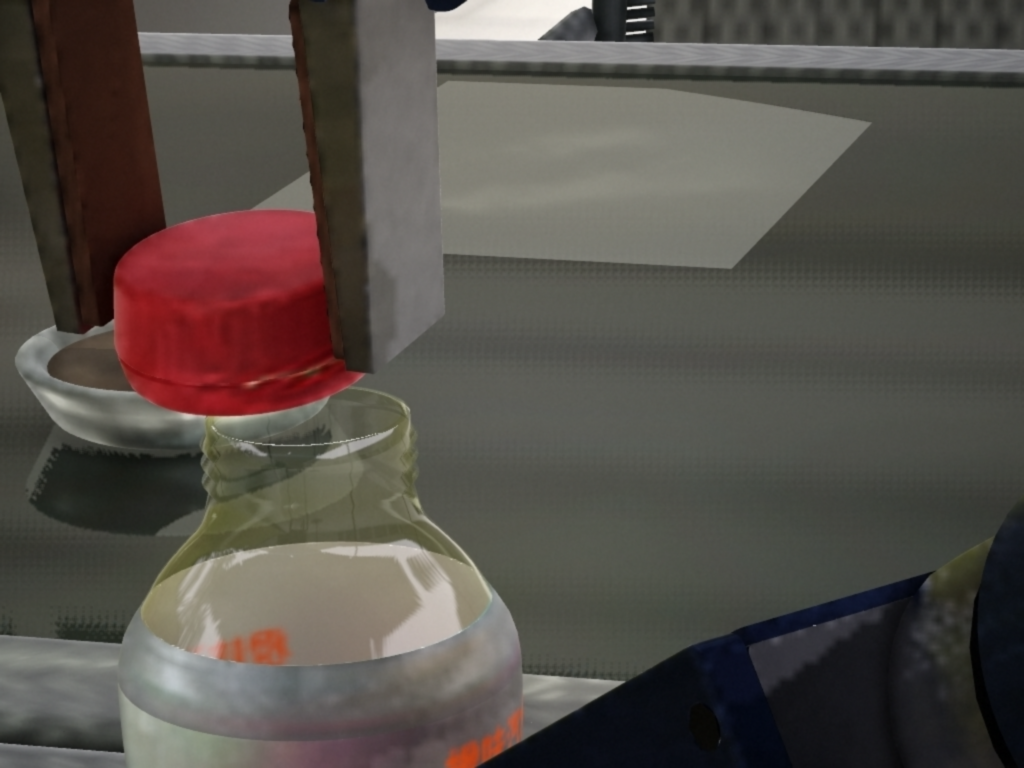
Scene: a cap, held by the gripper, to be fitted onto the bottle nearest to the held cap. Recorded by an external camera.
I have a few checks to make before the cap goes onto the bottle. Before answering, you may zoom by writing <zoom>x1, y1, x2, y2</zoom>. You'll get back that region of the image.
<zoom>20, 30, 550, 560</zoom>
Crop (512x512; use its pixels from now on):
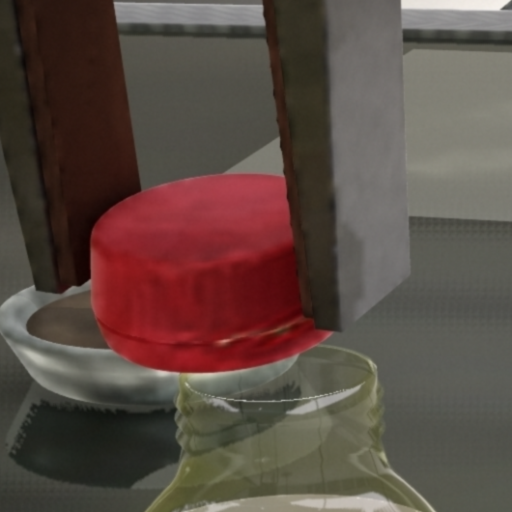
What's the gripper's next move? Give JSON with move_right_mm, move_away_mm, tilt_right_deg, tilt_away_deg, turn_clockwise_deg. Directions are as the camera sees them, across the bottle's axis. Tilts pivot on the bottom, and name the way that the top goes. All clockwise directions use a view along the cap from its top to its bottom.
{"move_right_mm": 7.2, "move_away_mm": -8.5, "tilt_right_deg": 4, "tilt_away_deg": 7, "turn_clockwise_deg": 0}
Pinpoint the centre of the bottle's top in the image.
x=277, y=371
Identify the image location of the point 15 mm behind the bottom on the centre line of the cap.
x=215, y=233
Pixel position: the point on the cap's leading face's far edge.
x=224, y=277
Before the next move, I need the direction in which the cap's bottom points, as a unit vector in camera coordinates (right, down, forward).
[0.09, 0.91, 0.41]
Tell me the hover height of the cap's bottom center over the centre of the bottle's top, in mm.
5.2 mm
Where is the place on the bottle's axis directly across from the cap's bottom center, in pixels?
x=276, y=338
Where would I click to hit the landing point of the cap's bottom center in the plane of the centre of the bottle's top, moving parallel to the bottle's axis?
x=228, y=357
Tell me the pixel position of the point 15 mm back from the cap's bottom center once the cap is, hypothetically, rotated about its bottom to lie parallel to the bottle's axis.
x=221, y=229
